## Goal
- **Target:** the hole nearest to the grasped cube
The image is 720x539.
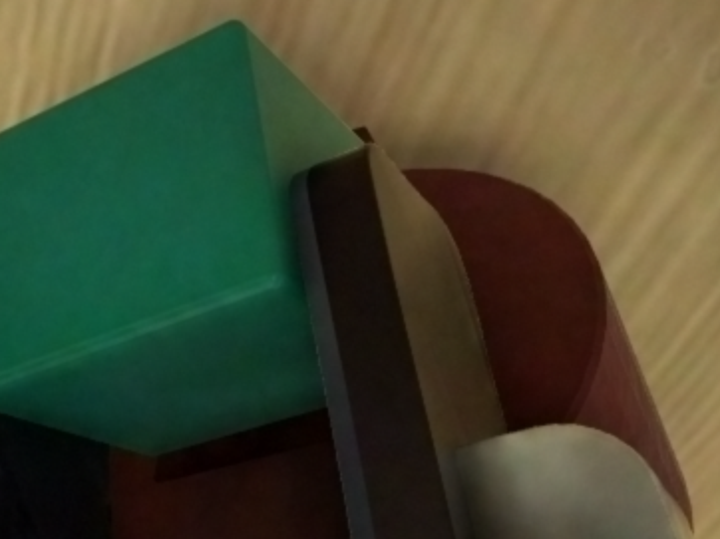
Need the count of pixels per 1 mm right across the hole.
8.8
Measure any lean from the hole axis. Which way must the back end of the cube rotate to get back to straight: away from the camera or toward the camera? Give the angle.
Away from the camera, 25°
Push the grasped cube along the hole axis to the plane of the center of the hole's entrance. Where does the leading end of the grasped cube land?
(300, 365)
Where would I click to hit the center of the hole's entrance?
(302, 360)
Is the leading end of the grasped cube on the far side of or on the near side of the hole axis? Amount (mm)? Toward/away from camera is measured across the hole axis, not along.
Near side, 0.6 mm
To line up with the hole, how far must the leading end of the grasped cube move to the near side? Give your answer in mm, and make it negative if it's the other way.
-0.6
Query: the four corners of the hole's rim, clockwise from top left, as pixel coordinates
(185, 322), (446, 240), (456, 409), (151, 484)
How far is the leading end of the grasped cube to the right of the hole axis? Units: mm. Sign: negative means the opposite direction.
-0.5
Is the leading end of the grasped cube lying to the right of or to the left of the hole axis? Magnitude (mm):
Left, 0.5 mm
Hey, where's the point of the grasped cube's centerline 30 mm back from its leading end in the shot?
(101, 218)
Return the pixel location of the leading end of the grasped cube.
(266, 313)
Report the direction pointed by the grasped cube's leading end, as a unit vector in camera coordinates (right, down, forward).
[0.52, 0.28, 0.80]
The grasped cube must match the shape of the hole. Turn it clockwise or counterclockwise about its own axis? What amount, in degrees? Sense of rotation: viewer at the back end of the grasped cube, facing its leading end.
0°
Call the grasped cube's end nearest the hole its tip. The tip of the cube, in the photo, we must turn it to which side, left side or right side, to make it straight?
left
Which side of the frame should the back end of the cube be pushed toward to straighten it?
Right
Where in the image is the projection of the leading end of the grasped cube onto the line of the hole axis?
(268, 308)
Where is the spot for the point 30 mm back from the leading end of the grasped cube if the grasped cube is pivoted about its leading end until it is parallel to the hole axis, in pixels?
(122, 94)
